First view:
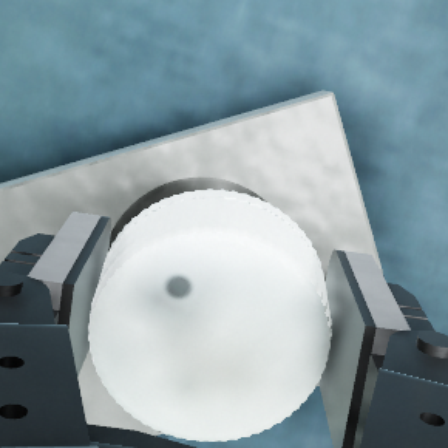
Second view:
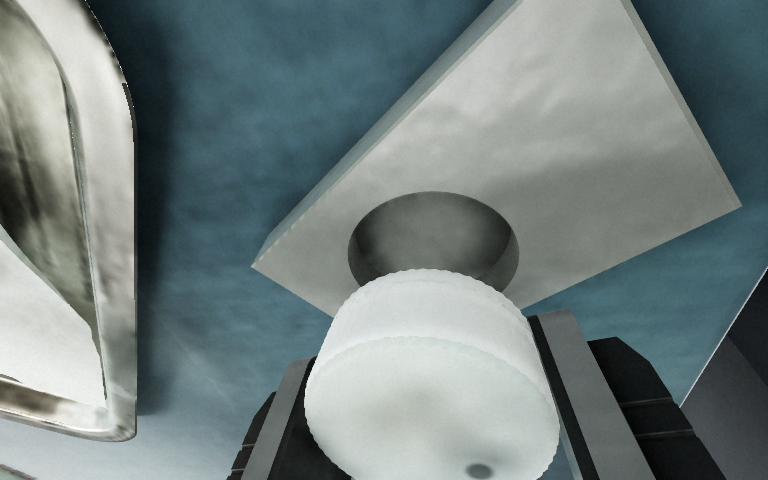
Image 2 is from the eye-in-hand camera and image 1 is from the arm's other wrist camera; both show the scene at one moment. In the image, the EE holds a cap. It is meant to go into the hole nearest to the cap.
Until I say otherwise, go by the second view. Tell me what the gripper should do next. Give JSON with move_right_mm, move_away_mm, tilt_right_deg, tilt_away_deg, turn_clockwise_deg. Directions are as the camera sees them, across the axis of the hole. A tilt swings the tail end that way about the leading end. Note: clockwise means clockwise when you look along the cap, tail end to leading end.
{"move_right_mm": 0.4, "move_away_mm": -3.3, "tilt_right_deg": 3, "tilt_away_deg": 14, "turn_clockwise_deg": 0}
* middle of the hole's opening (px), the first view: x=200, y=275
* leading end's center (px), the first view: x=212, y=290
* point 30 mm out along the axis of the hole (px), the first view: x=203, y=316
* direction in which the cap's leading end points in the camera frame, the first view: [-0.01, -0.32, 0.95]
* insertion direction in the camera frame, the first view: [-0.07, -0.08, 0.99]
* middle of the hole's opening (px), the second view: x=430, y=263
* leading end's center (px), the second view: x=429, y=354
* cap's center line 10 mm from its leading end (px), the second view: x=426, y=395
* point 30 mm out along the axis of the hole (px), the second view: x=431, y=377
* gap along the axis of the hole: 2.33 cm
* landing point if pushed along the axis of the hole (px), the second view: x=429, y=272
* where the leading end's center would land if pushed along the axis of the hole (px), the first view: x=209, y=262
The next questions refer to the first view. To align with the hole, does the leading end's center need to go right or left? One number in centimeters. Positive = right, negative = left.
-0.18
